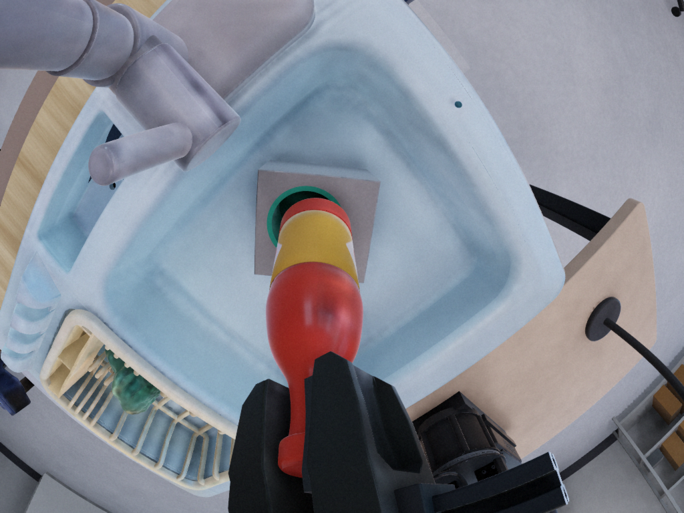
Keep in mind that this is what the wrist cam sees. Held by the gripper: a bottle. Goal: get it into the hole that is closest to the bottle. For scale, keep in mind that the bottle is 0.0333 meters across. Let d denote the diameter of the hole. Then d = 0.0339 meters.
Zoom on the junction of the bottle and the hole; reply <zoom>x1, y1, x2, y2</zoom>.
<zoom>220, 180, 490, 450</zoom>
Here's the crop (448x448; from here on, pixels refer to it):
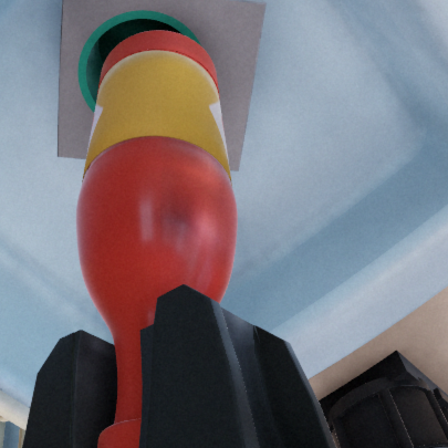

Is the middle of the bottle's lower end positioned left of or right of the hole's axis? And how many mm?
Right, 4.7 mm

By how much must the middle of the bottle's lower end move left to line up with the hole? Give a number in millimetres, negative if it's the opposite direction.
4.7

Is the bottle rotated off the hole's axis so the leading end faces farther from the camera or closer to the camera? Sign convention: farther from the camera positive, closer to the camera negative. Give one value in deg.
-13

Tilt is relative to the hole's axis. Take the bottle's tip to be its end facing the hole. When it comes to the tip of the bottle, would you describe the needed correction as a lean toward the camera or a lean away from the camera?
Away

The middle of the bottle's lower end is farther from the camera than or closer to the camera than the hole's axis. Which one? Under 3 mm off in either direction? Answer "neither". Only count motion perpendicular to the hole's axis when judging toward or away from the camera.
neither

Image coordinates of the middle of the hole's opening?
x=142, y=74

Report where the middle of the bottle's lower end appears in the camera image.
x=158, y=79

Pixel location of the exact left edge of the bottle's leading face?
x=101, y=77

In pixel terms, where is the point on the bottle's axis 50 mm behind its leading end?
x=156, y=203

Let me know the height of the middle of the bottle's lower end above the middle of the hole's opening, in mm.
5.5 mm

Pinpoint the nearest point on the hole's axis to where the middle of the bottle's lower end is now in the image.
x=142, y=80

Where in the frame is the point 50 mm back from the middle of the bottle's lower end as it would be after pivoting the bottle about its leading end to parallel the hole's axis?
x=159, y=158

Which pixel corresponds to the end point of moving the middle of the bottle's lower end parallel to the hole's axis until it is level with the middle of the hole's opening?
x=158, y=73

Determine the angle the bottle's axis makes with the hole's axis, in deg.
13 degrees

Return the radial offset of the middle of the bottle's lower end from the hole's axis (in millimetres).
4.7 mm
